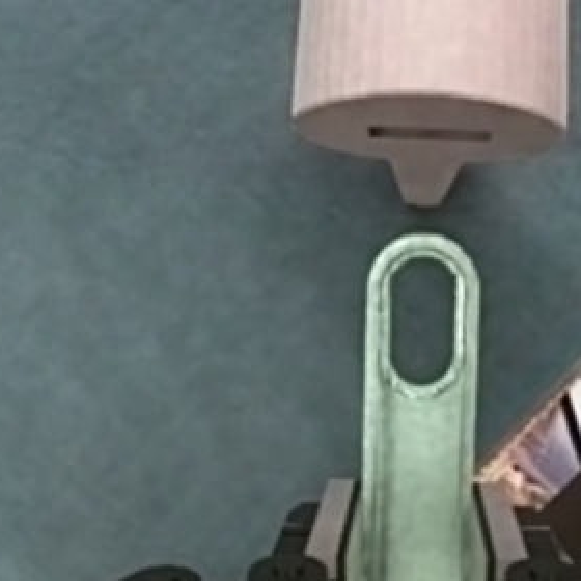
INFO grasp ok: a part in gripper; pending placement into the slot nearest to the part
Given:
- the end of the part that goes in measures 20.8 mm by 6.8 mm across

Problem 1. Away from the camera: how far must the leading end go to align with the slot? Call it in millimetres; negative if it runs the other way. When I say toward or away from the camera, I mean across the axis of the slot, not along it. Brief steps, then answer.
Leading end at [425, 233], slot at [428, 133]
Gap along the axis ≈ 17.3 mm
Pushed straight in, it lands at [429, 141]
Its miss has a component of 8.0 px away from the camera
Scale that way ≈ 1.33 px/mm
Offset = 8.0 / 1.33 = 6.0 mm
Answer: -6.0
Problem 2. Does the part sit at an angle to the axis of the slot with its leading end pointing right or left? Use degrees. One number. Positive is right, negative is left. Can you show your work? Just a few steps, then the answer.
Leading end at [425, 233]
50 mm back along its center line: [416, 491]
If it were straight, that would be at [413, 505]
The difference has a component of 2.9 px right
At about 5.24 px/mm, that's 2.9 / 5.24 = 0.6 mm
Its tail end leans asin(0.6 / 50) = 1° that way, so its leading end points left
Answer: -1
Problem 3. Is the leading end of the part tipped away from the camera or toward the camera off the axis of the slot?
Toward
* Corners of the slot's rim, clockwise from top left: [365, 125], [493, 131], [488, 142], [367, 137]
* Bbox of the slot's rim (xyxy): [365, 125, 493, 142]
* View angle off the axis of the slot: 76 degrees
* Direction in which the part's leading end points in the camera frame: [0.03, -0.98, -0.22]
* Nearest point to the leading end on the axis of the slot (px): [424, 229]
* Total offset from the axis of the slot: 6.0 mm
